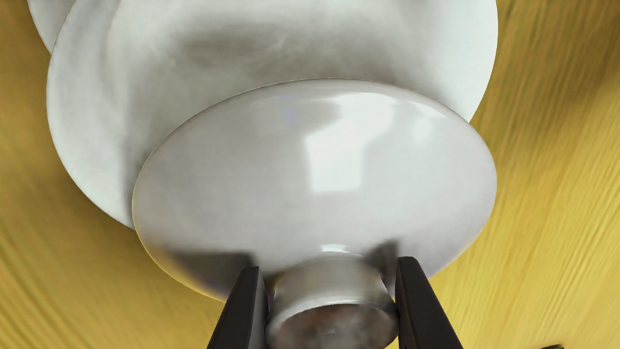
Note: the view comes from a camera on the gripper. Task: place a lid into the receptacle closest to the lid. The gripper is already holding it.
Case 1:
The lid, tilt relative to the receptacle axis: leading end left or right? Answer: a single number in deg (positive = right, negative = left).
13

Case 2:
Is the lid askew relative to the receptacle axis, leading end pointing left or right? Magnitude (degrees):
Right, 13°

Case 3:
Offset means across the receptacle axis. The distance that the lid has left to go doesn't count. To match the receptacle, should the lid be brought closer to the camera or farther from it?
Closer

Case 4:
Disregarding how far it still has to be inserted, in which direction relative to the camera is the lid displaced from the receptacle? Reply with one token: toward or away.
away
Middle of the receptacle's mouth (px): [294, 107]
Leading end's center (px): [320, 213]
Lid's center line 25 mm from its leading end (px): [332, 318]
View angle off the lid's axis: 52°
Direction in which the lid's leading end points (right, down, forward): [-0.13, -0.78, 0.61]
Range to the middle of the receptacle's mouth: 12.7 cm
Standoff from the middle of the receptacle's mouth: 11 mm
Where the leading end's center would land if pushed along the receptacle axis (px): [304, 175]
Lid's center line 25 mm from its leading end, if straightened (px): [361, 311]
